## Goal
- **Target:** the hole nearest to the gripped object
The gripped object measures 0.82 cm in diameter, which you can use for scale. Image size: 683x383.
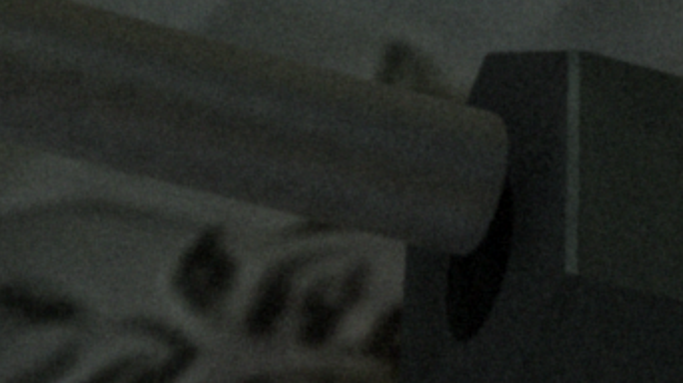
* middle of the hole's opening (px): [479, 255]
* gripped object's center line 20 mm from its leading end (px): [143, 98]
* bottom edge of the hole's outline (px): [458, 342]
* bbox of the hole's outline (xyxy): [445, 171, 513, 341]
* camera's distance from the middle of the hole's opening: 16.2 cm
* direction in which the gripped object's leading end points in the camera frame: [0.92, 0.28, 0.28]
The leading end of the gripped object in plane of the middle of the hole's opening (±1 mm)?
no
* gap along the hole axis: 2.6 mm
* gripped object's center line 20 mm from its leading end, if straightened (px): [142, 99]
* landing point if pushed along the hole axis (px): [520, 195]
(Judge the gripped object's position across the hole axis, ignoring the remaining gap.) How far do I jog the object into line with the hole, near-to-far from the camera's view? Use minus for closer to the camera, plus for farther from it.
+4.4 mm
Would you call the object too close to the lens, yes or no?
Yes
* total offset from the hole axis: 5.9 mm
